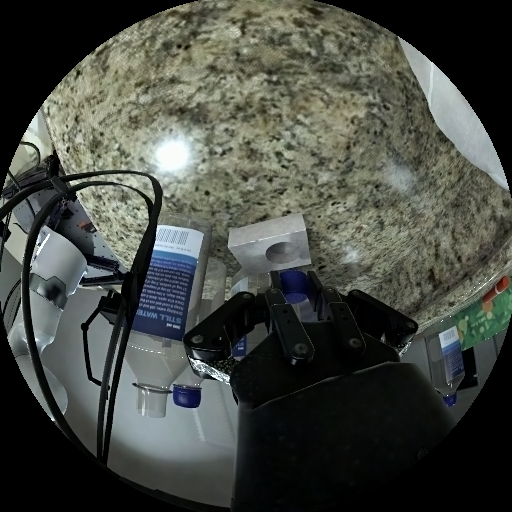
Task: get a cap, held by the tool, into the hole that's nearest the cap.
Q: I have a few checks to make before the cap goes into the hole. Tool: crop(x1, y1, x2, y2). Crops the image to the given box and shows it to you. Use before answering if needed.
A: crop(240, 220, 340, 320)
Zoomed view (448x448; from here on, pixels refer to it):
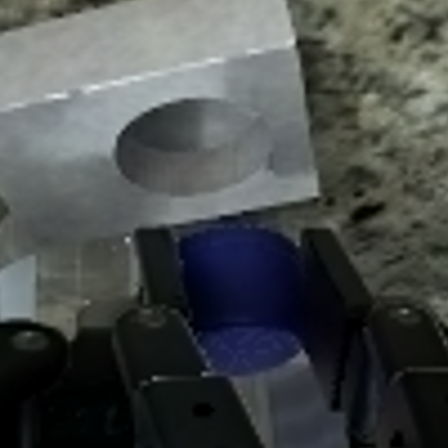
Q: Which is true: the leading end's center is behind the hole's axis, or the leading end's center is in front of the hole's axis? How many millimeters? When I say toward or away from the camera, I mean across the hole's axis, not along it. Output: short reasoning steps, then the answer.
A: Leading end at (229, 259), hole at (193, 150)
Gap along the axis ≈ 27.0 mm
Pushed straight in, it lands at (216, 157)
Its miss has a component of 10.0 px away from the viewer
Scale that way ≈ 2.6 px/mm
Offset = 10.0 / 2.6 = 3.8 mm
=> behind, 3.8 mm
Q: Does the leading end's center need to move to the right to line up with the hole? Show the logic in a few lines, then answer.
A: Leading end at (229, 259), hole at (193, 150)
Gap along the axis ≈ 27.0 mm
Pushed straight in, it lands at (216, 157)
Its miss has a component of 21.5 px to the right
Scale that way ≈ 4.35 px/mm
Offset = 21.5 / 4.35 = 4.9 mm
=> no
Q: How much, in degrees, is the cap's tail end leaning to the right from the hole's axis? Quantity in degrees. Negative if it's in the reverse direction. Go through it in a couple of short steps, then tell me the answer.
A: Leading end at (229, 259)
20 mm back along its center line: (236, 345)
If it were straight, that would be at (239, 345)
The difference has a component of 2.5 px to the left
At about 4.98 px/mm, that's 2.5 / 4.98 = 0.5 mm
Its tail end leans asin(0.5 / 20) = 1° that way, so its leading end points to the right
=> -1
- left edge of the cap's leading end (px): (158, 266)
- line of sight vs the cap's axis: 60°
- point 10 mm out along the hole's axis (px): (197, 186)
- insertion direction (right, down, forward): [0.00, -0.80, 0.60]
